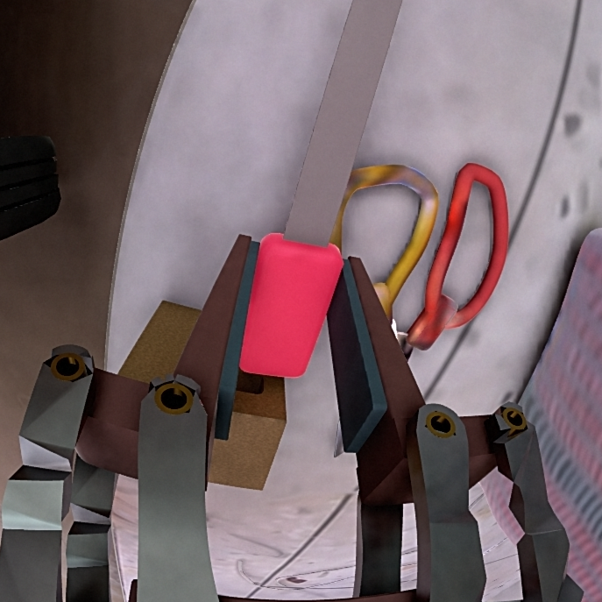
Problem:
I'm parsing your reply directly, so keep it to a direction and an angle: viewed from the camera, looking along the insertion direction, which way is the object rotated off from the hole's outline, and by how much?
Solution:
counterclockwise 3°

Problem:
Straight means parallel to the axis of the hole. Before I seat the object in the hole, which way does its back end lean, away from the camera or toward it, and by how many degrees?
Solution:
Toward the camera, by 10 degrees.

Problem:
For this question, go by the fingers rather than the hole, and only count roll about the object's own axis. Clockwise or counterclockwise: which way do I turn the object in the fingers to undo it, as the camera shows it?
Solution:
clockwise

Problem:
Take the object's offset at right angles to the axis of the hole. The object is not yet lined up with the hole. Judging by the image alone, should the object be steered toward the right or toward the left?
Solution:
Toward the left

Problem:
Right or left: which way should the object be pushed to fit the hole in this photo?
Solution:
It should be pushed to the left.

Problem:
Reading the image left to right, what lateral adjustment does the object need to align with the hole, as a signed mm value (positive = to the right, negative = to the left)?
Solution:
-15 mm

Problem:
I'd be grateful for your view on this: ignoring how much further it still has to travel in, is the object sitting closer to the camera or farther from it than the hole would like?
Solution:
farther

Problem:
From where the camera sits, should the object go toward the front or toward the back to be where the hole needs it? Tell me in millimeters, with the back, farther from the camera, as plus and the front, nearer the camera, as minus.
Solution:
-4 mm

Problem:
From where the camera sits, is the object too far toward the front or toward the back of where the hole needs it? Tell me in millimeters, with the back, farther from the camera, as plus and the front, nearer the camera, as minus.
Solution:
+4 mm
